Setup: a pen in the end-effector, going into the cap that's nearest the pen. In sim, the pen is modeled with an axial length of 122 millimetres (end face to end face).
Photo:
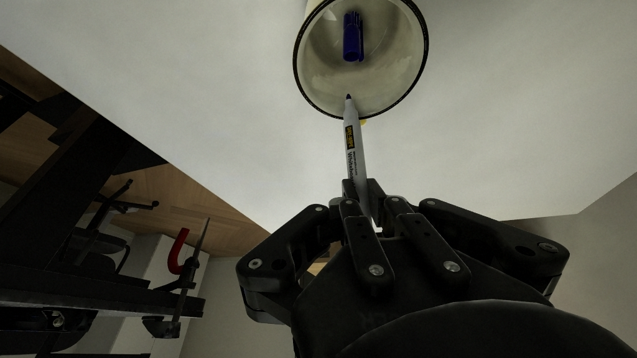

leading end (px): x=348, y=93
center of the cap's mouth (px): x=351, y=56
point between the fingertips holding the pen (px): x=357, y=189
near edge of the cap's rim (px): x=351, y=51
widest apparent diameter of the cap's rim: 15 px
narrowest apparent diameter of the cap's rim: 9 px
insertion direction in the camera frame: [0.01, -1.00, 0.10]
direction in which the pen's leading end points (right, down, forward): [-0.06, -0.97, 0.24]
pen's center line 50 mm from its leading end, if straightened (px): x=348, y=149
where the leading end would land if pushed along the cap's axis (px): x=347, y=56
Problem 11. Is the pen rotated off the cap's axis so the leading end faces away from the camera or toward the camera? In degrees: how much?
away, 8°
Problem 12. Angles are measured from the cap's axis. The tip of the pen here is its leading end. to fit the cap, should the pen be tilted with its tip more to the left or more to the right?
right
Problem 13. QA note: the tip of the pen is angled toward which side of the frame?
Left
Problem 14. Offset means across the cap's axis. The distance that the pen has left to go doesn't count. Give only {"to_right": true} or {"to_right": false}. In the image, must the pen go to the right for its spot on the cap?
{"to_right": true}
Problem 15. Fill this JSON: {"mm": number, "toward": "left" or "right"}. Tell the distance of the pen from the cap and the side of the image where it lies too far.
{"mm": 3.3, "toward": "left"}
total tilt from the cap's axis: 9°
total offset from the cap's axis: 3.3 mm
